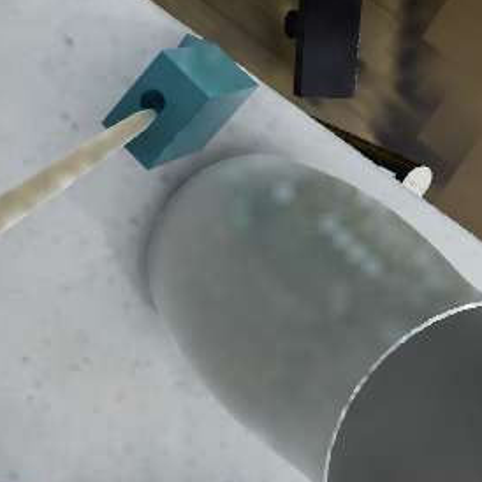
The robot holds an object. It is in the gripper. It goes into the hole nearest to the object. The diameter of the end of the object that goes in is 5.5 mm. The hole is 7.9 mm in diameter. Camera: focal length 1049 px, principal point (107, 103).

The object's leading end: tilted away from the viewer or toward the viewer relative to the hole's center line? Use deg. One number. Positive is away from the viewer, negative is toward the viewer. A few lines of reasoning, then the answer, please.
Leading end at (152, 113)
50 mm back along its center line: (106, 143)
If it were straight, that would be at (74, 132)
The difference has a component of 27.3 px toward the viewer
At about 3.62 px/mm, that's 27.3 / 3.62 = 7.5 mm
Its back end leans asin(7.5 / 50) = 9° that way, so its leading end points away from the viewer
Final answer: 9
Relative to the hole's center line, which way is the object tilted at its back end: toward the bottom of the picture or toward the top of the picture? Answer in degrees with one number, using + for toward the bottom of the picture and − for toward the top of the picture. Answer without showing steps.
5
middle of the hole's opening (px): (152, 102)
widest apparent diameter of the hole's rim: 27 px
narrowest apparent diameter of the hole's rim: 25 px
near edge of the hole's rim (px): (164, 99)
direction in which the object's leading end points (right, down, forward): [0.27, -0.14, 0.95]
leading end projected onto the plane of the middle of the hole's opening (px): (155, 112)
